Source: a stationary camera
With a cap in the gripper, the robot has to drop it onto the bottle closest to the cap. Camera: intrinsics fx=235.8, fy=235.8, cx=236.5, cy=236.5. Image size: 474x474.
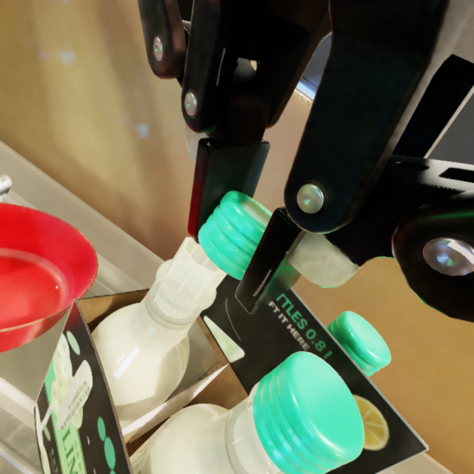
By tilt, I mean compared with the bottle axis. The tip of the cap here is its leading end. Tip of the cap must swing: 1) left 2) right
2

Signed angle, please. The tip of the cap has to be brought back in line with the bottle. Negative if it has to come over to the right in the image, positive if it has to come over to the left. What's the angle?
-2.6°

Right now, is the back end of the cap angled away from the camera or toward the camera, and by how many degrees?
Away from the camera, 4.6 degrees

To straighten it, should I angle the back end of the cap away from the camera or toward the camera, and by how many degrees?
Toward the camera, 4.6 degrees

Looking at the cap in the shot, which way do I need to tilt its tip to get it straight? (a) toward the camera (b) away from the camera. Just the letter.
b

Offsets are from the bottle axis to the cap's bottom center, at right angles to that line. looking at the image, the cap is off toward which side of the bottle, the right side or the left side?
the right side

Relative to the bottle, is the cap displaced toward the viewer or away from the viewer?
Toward the viewer
